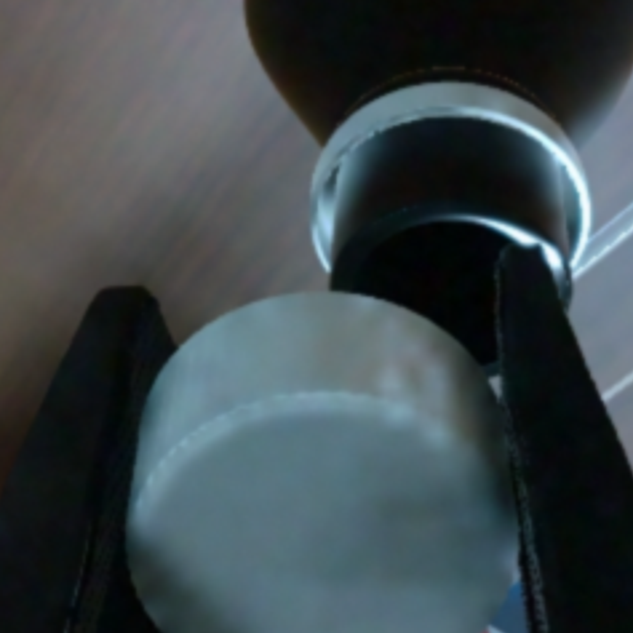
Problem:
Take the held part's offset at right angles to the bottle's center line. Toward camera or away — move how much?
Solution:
7.8 mm away from the camera.
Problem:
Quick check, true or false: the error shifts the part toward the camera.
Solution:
True
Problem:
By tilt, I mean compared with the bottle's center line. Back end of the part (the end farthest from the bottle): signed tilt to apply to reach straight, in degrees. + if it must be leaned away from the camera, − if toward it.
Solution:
10°
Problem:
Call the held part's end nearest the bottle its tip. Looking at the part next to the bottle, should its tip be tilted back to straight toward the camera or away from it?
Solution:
Its tip should be tilted back toward the camera.
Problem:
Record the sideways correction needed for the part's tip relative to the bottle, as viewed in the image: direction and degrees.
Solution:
Right, 3°
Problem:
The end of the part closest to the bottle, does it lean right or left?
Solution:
It leans left.
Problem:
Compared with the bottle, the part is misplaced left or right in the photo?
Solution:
Left
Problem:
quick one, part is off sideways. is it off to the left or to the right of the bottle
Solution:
to the left
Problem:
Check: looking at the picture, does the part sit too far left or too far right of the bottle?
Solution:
Too far left
